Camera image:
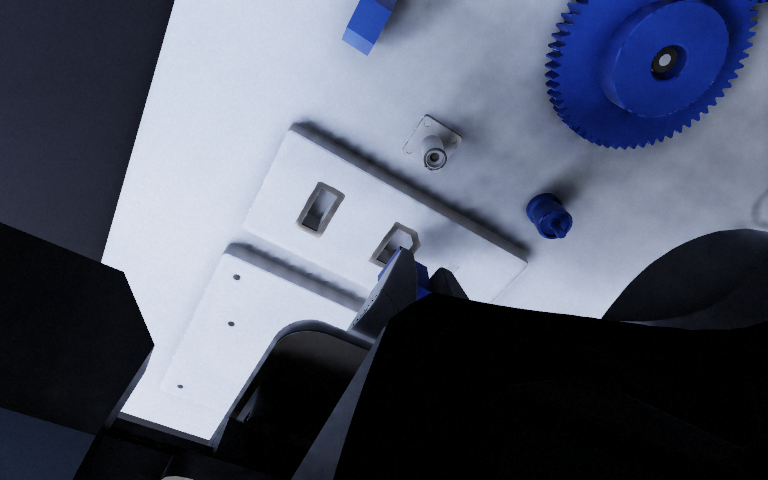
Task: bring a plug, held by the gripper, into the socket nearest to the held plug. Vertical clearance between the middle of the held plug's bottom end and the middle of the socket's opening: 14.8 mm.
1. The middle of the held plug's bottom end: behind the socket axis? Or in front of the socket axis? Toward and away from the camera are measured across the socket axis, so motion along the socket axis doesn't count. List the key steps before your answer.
Leading end at (396, 265), socket at (396, 249)
Gap along the axis ≈ 14.8 mm
Pushed straight in, it lands at (396, 245)
Its miss has a component of 3.9 px toward the viewer
Scale that way ≈ 1.93 px/mm
Offset = 3.9 / 1.93 = 2.0 mm
So: In front
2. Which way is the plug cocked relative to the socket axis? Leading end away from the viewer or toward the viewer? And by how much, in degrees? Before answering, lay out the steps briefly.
If it were straight, the plug would be seen about 36° from end-on
It's seen about 32° from end-on
Its tail end leans 36 - 32 = 4° toward the viewer, so its leading end points away from the viewer
So: Away, 4 deg
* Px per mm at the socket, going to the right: 2.3
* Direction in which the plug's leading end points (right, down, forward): [-0.01, -0.48, 0.88]
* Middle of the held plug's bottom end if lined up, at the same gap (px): (397, 269)
